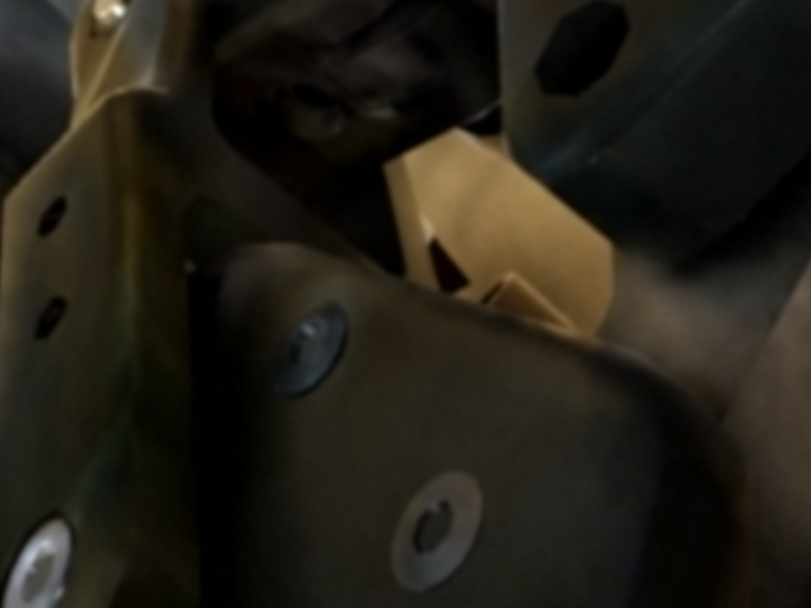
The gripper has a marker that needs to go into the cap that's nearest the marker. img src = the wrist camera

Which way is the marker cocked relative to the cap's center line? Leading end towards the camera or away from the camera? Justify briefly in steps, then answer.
If it were straight, the marker would be seen about 87° from end-on
It's seen about 74° from end-on
Its rear end leans 87 - 74 = 13° towards the camera, so its leading end points away from the camera
Final answer: Away
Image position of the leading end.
(460, 299)
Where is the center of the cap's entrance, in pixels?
(459, 329)
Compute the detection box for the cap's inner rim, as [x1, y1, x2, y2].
[410, 277, 508, 381]
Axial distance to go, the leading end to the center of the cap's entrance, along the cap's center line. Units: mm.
1.8 mm
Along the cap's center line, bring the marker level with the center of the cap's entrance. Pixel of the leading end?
(474, 313)
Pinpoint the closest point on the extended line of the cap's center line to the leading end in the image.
(445, 314)
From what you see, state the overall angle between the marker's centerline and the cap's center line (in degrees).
13°
